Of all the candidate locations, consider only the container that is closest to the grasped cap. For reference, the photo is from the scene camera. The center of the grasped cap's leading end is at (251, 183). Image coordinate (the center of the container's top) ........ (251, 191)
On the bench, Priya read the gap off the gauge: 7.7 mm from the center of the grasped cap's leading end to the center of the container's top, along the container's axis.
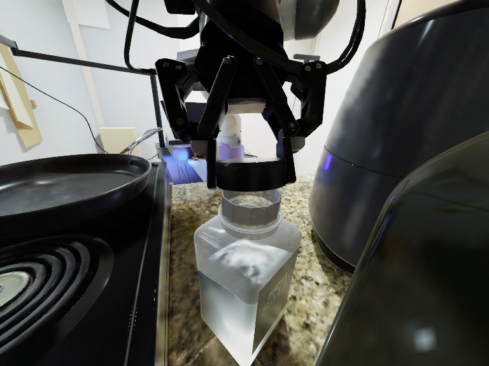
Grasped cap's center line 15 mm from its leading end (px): (250, 164)
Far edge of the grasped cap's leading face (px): (252, 177)
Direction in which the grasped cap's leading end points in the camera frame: [0.04, 0.98, 0.20]
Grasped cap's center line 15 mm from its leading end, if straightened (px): (252, 165)
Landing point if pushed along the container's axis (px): (250, 191)
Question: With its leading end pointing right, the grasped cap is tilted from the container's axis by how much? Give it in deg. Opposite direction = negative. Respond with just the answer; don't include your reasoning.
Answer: 6
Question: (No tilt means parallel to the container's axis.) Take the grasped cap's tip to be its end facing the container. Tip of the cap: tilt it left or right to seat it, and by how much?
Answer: Left by 6°
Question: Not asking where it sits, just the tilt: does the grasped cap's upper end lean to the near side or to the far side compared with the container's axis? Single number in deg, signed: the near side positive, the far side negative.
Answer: -13
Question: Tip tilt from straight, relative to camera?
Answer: 13° toward the camera.
